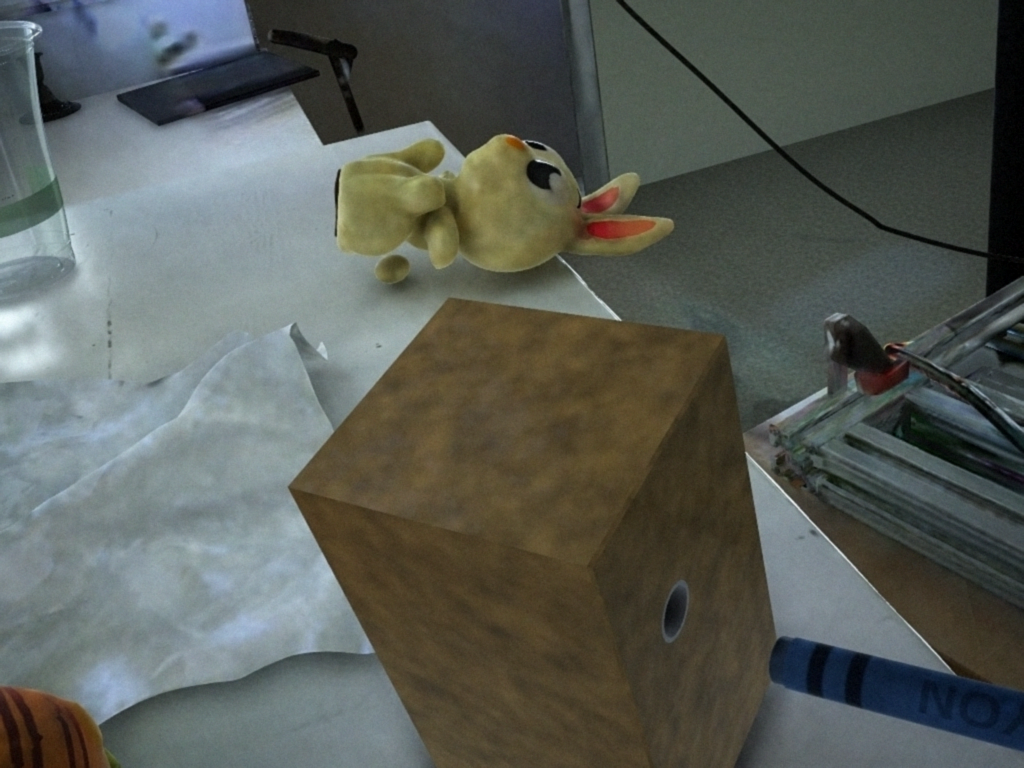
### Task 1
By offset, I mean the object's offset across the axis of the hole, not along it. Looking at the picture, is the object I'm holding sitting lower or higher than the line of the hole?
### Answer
lower

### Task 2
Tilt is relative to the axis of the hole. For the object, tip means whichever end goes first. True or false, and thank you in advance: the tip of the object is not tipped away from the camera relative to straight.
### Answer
False

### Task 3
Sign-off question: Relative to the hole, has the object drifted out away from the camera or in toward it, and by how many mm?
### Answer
In toward the camera, 2 mm

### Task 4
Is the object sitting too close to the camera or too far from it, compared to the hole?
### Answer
Too close

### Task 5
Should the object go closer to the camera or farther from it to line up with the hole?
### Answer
Farther

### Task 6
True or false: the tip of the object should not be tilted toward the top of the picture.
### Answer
False

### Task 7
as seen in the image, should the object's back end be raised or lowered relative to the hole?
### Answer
it should be lowered.

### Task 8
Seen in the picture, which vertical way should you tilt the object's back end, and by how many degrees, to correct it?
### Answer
Down, 2°
